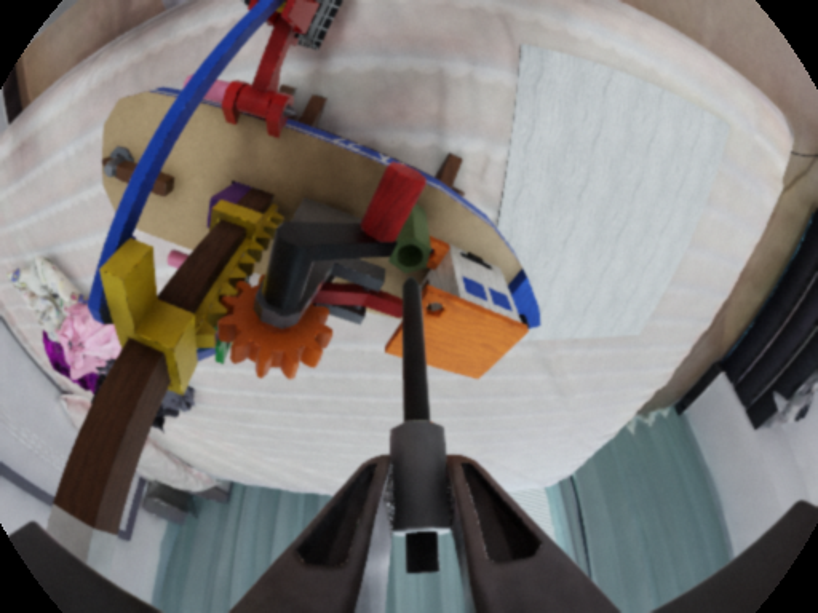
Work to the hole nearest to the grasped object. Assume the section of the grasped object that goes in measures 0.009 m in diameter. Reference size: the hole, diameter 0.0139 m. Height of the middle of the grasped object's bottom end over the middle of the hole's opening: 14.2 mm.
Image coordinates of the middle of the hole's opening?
x=409, y=256
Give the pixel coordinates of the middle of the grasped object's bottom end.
x=410, y=279
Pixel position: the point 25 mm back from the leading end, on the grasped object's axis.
x=412, y=314
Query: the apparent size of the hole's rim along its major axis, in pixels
27
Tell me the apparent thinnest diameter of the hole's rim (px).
22
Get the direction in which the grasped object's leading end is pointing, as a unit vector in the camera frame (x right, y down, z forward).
[-0.02, -0.67, 0.74]
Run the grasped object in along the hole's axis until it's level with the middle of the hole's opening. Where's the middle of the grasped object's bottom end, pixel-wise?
x=410, y=263
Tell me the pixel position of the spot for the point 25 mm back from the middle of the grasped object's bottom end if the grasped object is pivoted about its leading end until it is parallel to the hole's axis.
x=412, y=314
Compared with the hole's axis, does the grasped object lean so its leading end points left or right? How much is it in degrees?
0.1° left
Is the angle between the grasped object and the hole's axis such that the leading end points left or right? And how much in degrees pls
0.1° left
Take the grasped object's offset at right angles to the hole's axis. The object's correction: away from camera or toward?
Toward the camera.
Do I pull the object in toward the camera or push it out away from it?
Pull it in toward the camera, 4.6 mm.
